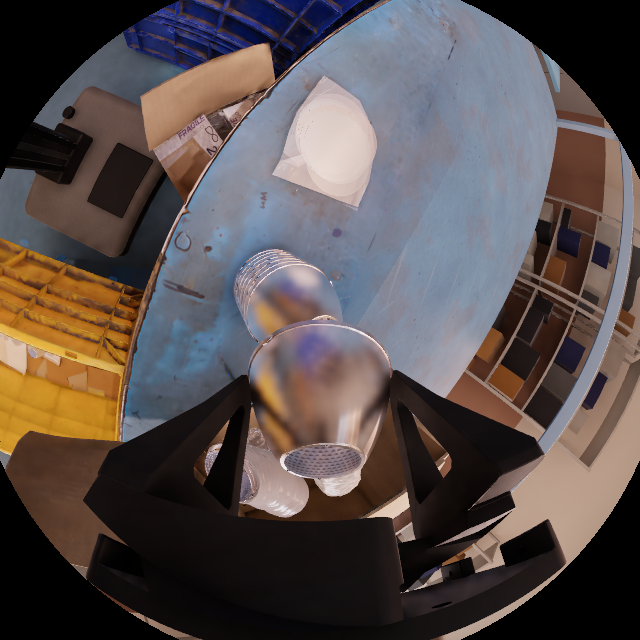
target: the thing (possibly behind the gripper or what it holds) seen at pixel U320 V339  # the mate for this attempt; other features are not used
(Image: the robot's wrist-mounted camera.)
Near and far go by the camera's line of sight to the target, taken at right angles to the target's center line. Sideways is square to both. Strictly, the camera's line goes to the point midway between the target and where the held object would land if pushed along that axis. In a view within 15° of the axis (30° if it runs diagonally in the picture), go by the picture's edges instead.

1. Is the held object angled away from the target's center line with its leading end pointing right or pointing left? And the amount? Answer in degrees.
Right, 23.0°
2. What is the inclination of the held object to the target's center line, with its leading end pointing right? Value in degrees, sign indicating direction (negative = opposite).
23.0
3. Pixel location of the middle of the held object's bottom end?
(320, 381)
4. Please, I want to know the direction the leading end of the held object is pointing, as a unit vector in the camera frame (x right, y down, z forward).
[-0.02, -0.51, 0.86]
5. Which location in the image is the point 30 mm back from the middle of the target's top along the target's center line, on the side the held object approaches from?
(347, 369)
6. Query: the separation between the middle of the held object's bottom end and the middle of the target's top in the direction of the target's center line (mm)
28 mm
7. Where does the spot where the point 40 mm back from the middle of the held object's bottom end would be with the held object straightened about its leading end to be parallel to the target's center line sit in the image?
(367, 441)
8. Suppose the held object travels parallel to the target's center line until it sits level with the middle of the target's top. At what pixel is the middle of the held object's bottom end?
(297, 350)
